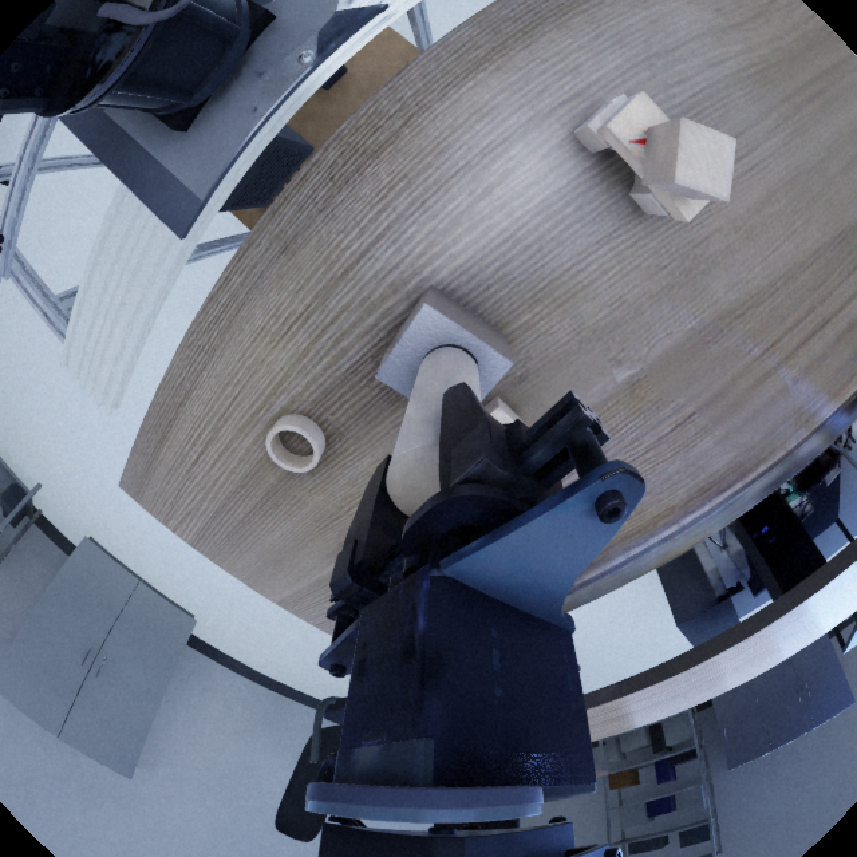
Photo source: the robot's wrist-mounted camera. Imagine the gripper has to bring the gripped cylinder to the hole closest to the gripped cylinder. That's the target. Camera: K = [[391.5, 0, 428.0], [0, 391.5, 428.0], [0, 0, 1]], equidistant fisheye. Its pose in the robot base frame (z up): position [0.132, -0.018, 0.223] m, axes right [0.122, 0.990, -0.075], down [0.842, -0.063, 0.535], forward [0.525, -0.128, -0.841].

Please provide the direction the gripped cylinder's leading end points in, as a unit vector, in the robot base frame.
[0.06, 0.01, -1.00]

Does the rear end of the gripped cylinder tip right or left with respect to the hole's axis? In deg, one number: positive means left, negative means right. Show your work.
Leading end at [448, 375]
50 mm back along its center line: [443, 423]
If it were straight, that would be at [444, 430]
The difference has a component of 2.1 px left
At about 2.62 px/mm, that's 2.1 / 2.62 = 0.8 mm
Its rear end leans asin(0.8 / 50) = 1° that way, so its leading end points right
Answer: 1

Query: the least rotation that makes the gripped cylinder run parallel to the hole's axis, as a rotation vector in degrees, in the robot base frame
[0, 4, 0]

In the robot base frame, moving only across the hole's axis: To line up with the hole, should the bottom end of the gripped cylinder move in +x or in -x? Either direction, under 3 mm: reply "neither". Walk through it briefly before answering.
Move right ≈ 0.3 mm, along [0.16, 0.99, 0.00]
Move away from the camera ≈ -0.2 mm, along [0.99, -0.16, 0.00]
x: 0.3 × 0.16 + -0.2 × 0.99 = -0.2 mm
Answer: neither

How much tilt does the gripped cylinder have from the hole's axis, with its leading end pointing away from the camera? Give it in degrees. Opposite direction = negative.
3

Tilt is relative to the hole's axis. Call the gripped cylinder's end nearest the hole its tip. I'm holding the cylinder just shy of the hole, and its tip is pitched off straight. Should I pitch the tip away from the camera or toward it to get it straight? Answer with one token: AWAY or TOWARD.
TOWARD

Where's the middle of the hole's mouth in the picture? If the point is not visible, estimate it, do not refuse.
[449, 372]

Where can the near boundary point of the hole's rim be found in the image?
[451, 344]

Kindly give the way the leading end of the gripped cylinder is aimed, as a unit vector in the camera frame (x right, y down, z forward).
[0.09, -0.48, 0.87]

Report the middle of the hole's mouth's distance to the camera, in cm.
19.7 cm

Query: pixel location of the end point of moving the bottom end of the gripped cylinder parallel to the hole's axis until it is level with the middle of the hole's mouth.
[448, 373]
